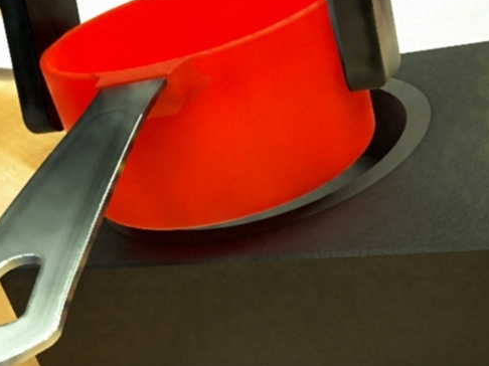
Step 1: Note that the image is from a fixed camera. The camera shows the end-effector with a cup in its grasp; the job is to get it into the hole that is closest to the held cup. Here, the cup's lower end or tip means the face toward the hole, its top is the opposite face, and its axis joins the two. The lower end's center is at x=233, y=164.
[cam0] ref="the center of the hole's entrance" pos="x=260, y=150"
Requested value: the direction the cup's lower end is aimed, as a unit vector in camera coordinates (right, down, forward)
[0.28, 0.86, 0.43]
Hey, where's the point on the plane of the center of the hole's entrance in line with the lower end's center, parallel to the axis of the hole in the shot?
x=242, y=189
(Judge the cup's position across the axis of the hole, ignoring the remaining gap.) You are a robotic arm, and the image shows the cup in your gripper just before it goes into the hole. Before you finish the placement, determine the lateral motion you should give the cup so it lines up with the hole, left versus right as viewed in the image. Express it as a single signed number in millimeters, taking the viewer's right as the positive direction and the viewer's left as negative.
+6 mm
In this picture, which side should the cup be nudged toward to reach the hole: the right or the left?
It should be nudged toward the right.
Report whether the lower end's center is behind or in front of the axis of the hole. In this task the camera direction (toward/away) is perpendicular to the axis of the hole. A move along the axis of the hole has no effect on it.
in front
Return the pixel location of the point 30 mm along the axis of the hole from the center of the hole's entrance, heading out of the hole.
x=220, y=25
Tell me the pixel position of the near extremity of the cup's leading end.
x=250, y=220
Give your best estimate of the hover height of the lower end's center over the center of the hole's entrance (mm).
6
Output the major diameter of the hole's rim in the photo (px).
295
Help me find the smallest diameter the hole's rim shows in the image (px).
118
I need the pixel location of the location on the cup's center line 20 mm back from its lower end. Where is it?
x=207, y=75
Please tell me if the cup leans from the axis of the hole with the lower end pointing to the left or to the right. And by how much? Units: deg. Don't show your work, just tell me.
2.4° left
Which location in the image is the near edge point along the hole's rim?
x=283, y=212
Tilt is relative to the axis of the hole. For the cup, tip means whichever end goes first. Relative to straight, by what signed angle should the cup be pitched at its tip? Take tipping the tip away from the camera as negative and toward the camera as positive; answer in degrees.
-2.7°
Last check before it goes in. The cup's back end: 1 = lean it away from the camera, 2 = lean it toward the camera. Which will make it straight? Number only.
2
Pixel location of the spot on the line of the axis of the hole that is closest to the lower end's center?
x=253, y=127
